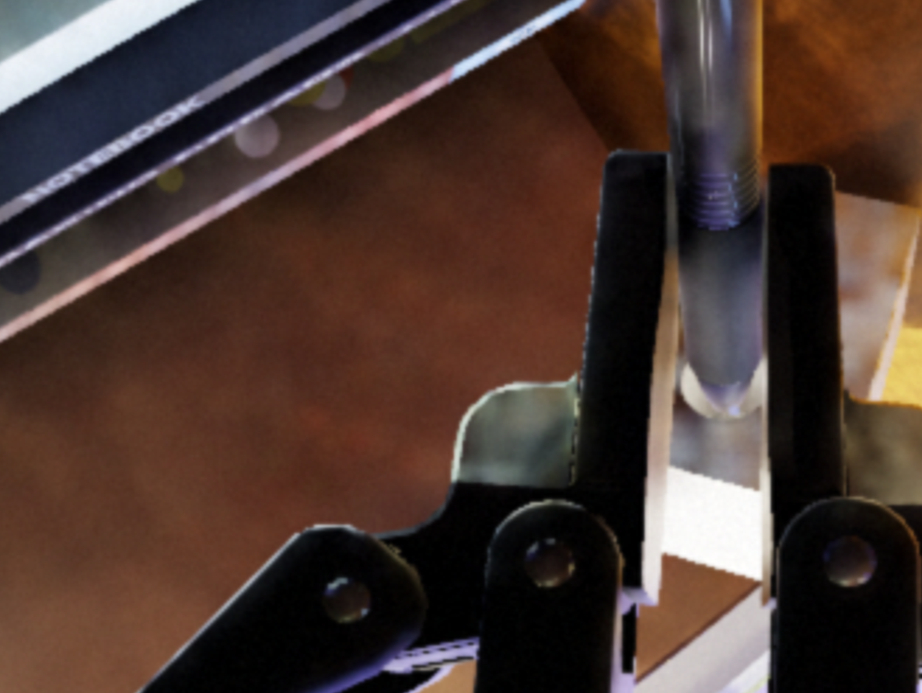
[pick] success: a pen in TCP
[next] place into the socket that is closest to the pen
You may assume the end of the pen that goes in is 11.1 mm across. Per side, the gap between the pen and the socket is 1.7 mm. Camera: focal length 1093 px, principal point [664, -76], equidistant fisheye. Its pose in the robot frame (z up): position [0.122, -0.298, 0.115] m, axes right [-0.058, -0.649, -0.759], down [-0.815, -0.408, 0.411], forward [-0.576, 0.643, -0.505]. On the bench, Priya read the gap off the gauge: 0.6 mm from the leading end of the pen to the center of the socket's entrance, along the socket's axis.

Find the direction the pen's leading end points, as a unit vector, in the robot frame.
[-1.00, 0.06, -0.06]
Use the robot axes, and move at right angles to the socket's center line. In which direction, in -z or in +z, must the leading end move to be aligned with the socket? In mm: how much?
-z, 4.2 mm
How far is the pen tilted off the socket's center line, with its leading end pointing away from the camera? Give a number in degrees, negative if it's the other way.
5
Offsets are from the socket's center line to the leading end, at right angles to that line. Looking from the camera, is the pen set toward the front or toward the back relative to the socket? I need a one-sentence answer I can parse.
It is set toward the front.
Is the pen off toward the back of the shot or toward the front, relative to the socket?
Toward the front
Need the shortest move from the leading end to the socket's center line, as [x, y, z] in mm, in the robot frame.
[0.0, 4.8, -4.2]
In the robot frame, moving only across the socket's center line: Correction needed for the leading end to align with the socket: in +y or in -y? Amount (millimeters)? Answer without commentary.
+y, 4.8 mm
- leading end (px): [726, 413]
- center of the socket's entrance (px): [725, 382]
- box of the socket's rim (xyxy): [681, 346, 769, 419]
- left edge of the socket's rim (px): [681, 383]
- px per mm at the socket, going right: 6.1
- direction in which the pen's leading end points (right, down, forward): [0.06, 0.77, 0.64]
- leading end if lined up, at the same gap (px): [725, 380]
